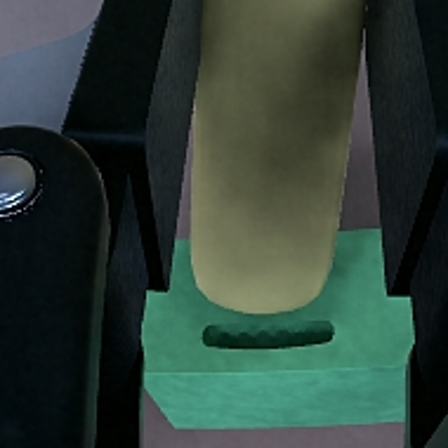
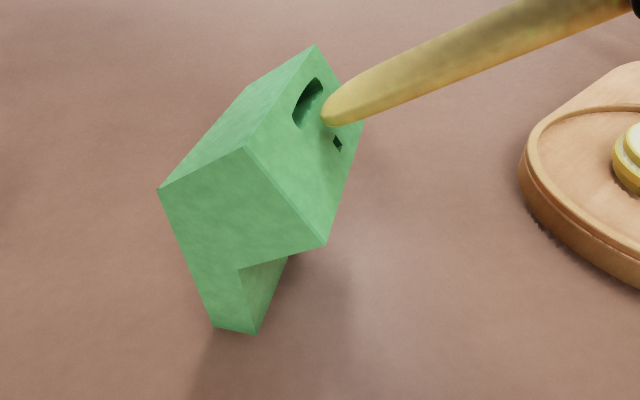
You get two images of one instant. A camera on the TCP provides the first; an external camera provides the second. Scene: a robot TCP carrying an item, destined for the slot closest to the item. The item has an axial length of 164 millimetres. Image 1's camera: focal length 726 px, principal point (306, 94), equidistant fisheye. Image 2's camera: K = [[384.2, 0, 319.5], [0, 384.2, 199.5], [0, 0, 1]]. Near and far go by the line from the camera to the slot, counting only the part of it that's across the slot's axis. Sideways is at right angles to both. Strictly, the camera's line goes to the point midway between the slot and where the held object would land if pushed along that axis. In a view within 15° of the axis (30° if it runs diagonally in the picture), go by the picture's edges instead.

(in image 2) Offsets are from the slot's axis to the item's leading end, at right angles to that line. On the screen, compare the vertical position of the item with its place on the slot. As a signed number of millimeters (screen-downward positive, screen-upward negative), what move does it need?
-4.1 mm
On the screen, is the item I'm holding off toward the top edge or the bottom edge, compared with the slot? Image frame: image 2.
bottom
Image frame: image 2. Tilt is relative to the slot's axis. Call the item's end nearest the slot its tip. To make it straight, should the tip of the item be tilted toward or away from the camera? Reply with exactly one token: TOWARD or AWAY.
TOWARD
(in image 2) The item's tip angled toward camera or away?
away
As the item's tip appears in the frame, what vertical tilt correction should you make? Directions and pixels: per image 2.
Tip tilted down
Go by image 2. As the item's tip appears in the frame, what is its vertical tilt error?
Tip tilted up
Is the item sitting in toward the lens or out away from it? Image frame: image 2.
out
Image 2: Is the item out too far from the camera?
Yes
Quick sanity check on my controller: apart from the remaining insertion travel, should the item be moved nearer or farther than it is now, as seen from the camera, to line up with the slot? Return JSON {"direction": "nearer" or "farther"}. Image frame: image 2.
{"direction": "nearer"}
